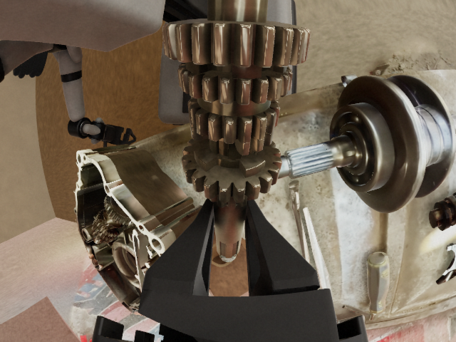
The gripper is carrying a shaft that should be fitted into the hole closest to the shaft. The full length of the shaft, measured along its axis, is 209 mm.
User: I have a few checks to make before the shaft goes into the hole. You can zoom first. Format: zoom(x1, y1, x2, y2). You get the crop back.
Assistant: zoom(180, 190, 280, 290)
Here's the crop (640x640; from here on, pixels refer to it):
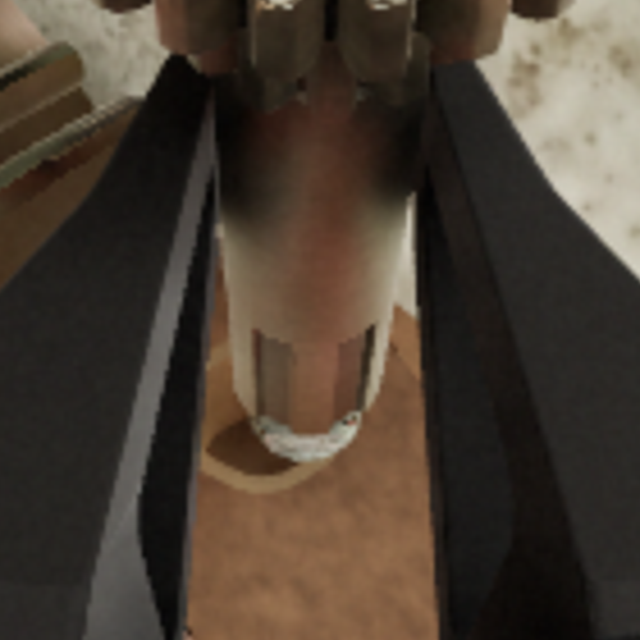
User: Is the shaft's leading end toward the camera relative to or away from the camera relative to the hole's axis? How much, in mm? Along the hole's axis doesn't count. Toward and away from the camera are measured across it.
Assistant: Toward, 4.0 mm
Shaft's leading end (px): (304, 411)
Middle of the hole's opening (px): (261, 410)
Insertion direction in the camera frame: [-0.01, 0.70, 0.71]
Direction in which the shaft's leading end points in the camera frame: [-0.02, 0.71, 0.70]
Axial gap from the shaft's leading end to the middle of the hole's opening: 9.7 mm
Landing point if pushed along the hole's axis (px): (303, 433)
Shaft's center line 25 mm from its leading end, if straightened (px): (306, 344)
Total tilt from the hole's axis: 1 degree
